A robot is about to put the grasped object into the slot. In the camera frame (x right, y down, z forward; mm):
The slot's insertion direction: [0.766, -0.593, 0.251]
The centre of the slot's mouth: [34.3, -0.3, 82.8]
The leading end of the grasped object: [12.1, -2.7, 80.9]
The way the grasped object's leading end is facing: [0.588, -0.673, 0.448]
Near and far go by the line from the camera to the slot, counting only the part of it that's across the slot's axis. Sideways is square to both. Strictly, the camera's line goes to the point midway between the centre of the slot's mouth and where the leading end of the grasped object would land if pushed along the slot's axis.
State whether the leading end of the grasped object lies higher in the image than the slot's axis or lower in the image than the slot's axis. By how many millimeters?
higher, 16 mm

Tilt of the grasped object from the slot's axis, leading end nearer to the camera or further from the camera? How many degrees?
further, 11°

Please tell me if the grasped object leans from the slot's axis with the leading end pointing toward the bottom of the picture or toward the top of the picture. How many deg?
up, 12°
